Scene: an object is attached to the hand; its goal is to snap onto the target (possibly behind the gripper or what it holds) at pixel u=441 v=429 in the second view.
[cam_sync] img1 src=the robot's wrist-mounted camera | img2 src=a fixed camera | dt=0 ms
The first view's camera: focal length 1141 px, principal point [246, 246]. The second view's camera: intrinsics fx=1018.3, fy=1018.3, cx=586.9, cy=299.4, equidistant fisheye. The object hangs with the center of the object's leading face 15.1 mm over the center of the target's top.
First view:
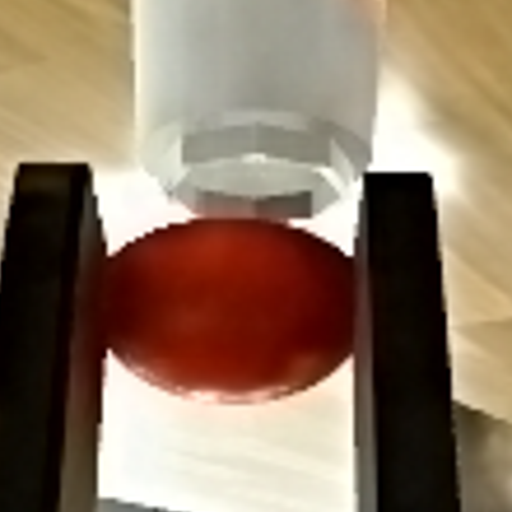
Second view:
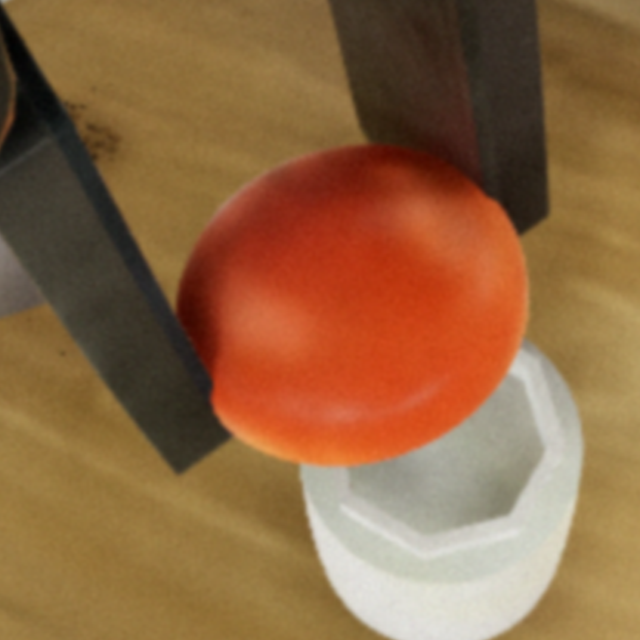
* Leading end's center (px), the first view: [231, 292]
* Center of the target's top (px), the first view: [255, 195]
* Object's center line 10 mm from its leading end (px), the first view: [229, 374]
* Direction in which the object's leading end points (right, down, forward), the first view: [0.01, -0.83, 0.56]
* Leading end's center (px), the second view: [354, 310]
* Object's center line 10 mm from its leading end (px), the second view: [328, 234]
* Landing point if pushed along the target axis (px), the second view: [365, 372]
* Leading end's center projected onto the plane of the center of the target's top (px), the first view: [234, 164]

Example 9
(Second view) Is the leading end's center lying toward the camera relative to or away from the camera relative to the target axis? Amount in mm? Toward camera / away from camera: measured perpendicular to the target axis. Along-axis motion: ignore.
Away, 6.4 mm

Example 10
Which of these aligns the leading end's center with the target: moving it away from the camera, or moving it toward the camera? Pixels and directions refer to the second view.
Toward

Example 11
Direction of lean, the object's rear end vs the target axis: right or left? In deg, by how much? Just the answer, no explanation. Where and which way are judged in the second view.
Left, 7°

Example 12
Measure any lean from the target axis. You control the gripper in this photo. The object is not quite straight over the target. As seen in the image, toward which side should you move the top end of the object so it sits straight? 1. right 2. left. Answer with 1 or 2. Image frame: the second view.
1

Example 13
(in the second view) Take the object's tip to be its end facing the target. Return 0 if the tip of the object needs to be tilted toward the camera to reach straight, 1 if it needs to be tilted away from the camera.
1

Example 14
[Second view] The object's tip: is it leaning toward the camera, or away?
toward

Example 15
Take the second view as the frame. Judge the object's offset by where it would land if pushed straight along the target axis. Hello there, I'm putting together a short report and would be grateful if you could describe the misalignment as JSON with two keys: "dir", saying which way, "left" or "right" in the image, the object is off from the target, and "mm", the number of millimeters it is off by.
{"dir": "left", "mm": 6.8}

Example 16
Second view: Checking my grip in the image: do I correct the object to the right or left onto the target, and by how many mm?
Right, 6.8 mm

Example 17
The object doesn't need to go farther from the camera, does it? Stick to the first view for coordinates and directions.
Yes, it does.
